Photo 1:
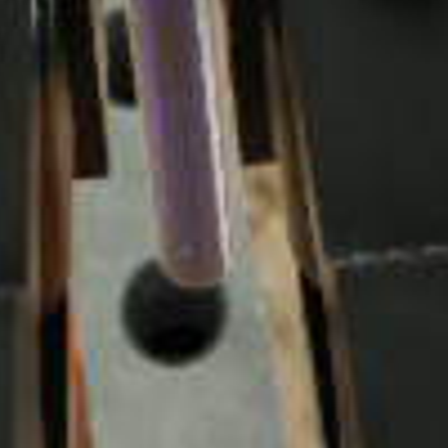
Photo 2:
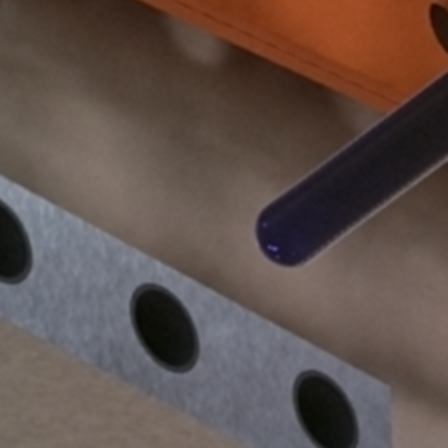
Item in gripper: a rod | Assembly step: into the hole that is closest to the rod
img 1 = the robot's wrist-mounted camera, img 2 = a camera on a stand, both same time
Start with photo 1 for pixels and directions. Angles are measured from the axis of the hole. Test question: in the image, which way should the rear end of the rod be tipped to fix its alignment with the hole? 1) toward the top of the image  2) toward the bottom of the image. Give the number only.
2

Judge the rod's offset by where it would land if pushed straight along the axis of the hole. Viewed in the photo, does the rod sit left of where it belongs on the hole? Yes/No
No

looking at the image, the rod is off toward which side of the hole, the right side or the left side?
the right side

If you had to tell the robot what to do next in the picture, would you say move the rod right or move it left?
I'd say move it left.
